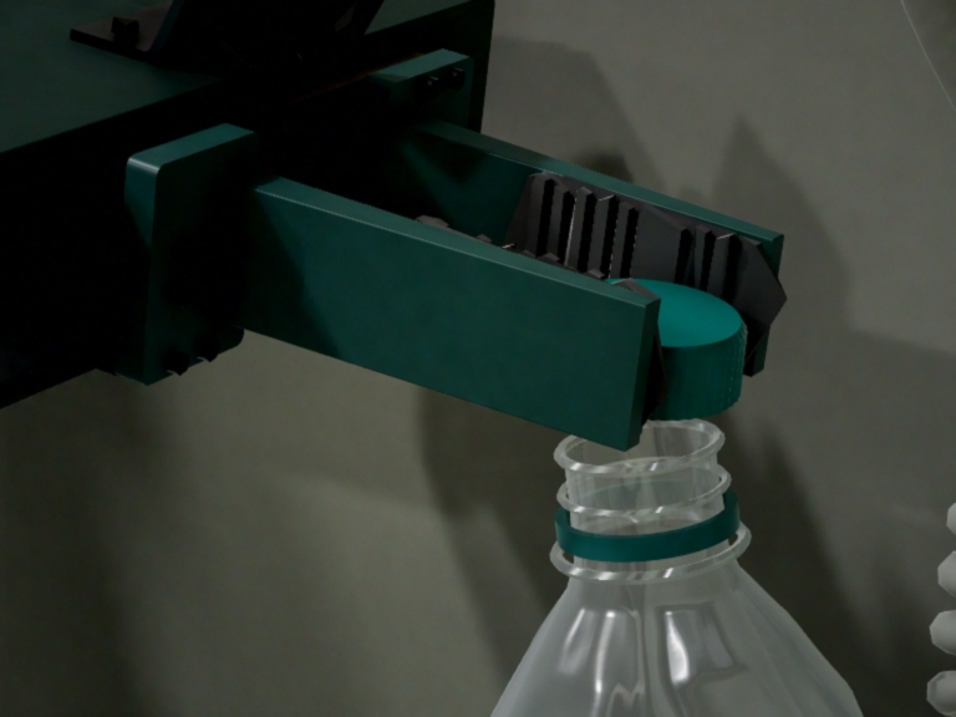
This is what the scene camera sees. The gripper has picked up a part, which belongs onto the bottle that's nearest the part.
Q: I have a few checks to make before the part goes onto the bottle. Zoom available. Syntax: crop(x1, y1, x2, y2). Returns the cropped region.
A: crop(470, 250, 830, 610)
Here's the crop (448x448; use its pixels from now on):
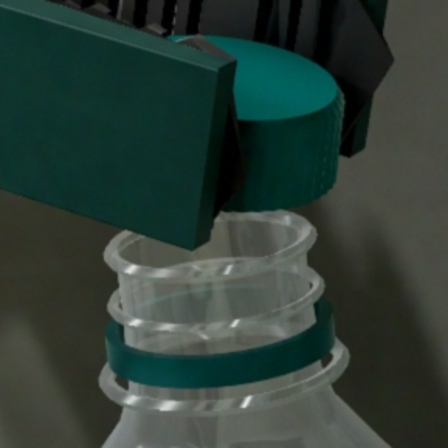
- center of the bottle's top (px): (209, 237)
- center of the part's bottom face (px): (213, 162)
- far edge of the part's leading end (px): (211, 117)
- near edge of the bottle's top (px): (212, 269)
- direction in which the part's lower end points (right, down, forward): [-0.09, 0.92, 0.38]
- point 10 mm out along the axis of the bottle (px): (201, 163)
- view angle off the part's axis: 68 degrees
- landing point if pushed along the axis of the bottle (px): (221, 237)

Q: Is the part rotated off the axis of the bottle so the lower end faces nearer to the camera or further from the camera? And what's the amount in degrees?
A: further, 7 degrees

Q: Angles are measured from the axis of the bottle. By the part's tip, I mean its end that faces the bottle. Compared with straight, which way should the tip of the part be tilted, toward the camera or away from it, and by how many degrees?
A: Toward the camera, 7°

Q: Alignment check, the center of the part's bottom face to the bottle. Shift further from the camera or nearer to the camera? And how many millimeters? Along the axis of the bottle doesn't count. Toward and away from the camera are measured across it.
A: further, 0.9 mm

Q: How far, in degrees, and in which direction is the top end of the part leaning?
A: 12° to the right

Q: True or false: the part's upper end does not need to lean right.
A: true
